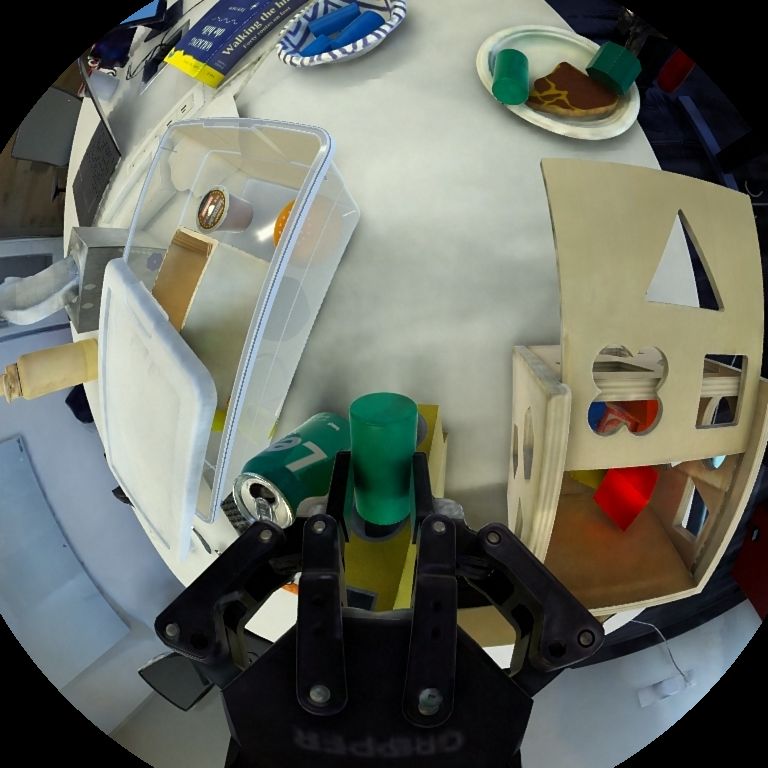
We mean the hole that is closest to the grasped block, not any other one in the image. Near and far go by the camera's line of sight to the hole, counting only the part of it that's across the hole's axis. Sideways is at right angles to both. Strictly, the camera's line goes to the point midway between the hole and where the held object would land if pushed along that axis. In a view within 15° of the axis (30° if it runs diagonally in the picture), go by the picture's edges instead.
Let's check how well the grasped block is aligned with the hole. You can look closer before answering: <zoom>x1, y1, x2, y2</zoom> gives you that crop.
<zoom>270, 380, 490, 600</zoom>
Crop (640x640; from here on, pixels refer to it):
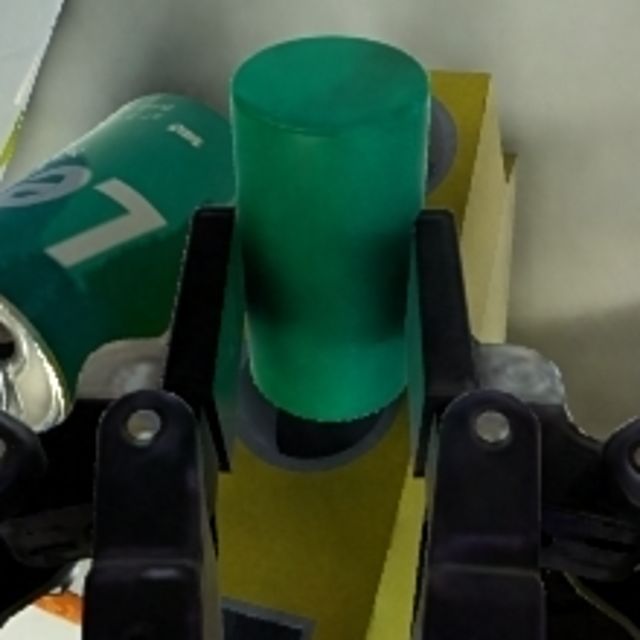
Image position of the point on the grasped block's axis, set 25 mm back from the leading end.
(330, 260)
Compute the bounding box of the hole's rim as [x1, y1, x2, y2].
[238, 315, 390, 459]
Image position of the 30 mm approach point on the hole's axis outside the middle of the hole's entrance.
(269, 324)
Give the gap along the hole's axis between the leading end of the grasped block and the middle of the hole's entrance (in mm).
9.6
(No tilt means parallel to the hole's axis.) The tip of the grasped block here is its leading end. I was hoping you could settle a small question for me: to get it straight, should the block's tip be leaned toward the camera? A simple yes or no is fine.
No
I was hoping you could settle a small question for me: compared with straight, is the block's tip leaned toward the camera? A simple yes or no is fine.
Yes
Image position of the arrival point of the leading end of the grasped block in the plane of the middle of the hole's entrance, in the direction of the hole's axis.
(342, 380)
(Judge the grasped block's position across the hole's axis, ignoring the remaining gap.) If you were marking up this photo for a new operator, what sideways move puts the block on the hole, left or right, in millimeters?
Left, 5.2 mm
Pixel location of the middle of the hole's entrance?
(313, 385)
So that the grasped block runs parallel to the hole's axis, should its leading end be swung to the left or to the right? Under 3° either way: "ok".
Right
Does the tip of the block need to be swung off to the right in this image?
Yes.
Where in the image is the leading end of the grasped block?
(331, 363)
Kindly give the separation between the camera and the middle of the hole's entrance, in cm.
17.7 cm
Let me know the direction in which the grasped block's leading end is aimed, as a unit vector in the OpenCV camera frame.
[0.01, 0.91, 0.41]
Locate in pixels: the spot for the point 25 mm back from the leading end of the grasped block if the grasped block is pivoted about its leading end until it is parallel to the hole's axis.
(297, 307)
